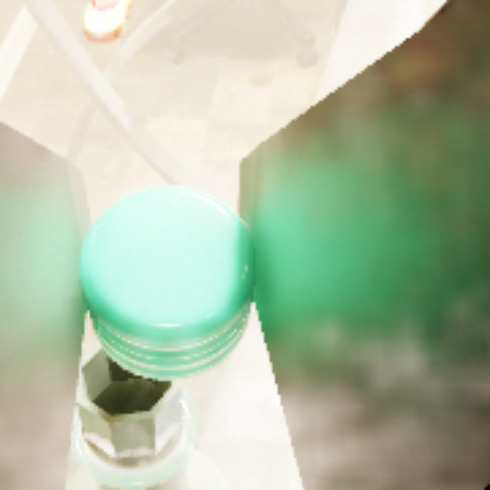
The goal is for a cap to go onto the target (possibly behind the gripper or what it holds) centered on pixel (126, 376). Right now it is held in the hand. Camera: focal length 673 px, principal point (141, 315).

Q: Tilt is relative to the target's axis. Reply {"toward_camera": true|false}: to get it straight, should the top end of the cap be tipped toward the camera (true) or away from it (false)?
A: {"toward_camera": false}

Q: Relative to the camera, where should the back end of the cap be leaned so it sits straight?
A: Away from the camera
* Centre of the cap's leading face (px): (169, 306)
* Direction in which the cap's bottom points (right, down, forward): [0.06, 0.44, 0.90]
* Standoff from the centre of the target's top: 0.018 m
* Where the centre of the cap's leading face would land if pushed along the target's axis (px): (172, 372)
